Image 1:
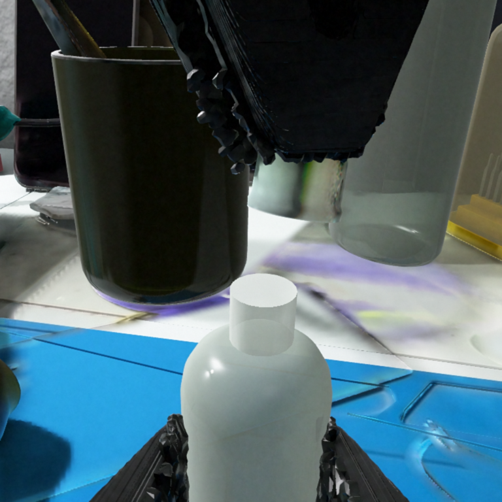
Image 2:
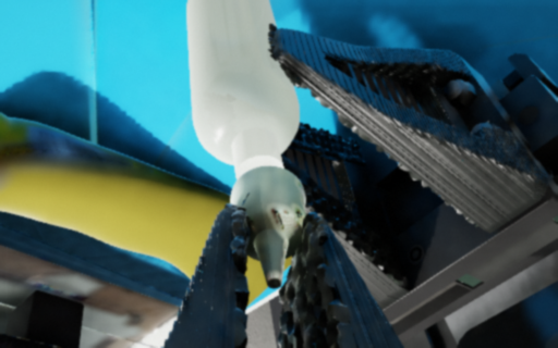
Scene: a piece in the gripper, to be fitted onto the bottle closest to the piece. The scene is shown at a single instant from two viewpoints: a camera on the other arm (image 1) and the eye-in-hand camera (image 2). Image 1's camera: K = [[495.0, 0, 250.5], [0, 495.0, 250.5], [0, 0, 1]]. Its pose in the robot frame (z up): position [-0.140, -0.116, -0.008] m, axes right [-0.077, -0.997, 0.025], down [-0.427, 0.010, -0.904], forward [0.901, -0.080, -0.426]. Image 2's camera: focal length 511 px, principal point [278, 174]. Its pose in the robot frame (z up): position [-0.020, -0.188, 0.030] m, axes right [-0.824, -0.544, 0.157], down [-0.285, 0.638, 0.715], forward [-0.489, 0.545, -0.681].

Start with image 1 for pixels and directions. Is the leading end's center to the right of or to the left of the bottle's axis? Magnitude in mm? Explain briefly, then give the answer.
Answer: Leading end at [293, 212], bottle at [263, 289]
Gap along the axis ≈ 12.0 mm
Pushed straight on, it lands at [289, 280]
Its miss has a component of 25.1 px to the right
Scale that way ≈ 6.13 px/mm
Offset = 25.1 / 6.13 = 4.1 mm
Final answer: 4.1 mm right

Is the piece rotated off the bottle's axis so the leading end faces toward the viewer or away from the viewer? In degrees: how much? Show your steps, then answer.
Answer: If it were straight, the piece would be seen about 69° from end-on
It's seen about 83° from end-on
Its rear end leans 83 - 69 = 14° away from the viewer, so its leading end points toward the viewer
Final answer: 14° toward

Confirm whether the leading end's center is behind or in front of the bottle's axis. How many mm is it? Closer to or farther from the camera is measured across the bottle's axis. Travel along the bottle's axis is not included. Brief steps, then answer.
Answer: Image 1: leading end at [293, 212], bottle at [263, 289]
Image 2: leading end at [268, 197], bottle at [260, 173]
Let g be the gap along the axis, d the offset away from image 1's camera, and s the offset to the right in image 1
s ≈ 4.1 mm
In image 1 it looks 12.1 mm out along the axis: 0.87 g + 0.49 d - 0.01 s = 12.1
In image 2 it looks 5.0 mm out along the axis: 0.73 g - 0.51 d - 0.46 s = 5.0
Solving: g = 11.9 mm, d = 3.6 mm
Final answer: 3.6 mm behind

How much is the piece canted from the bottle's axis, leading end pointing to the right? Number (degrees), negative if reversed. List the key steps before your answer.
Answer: Leading end at [293, 212]
10 mm back along its center line: [304, 148]
If it were straight, that would be at [297, 149]
The difference has a component of 7.6 px to the right
At about 6.71 px/mm, that's 7.6 / 6.71 = 1.1 mm
Its rear end leans asin(1.1 / 10) = 6° that way, so its leading end points to the left
Final answer: -6
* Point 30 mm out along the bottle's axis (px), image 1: [271, 94]
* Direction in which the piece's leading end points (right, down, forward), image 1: [-0.15, 0.97, 0.21]
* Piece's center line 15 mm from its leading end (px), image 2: [271, 247]
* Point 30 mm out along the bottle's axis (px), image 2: [281, 290]
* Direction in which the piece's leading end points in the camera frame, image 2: [-0.06, -0.54, 0.84]
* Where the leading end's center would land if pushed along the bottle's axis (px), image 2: [260, 155]
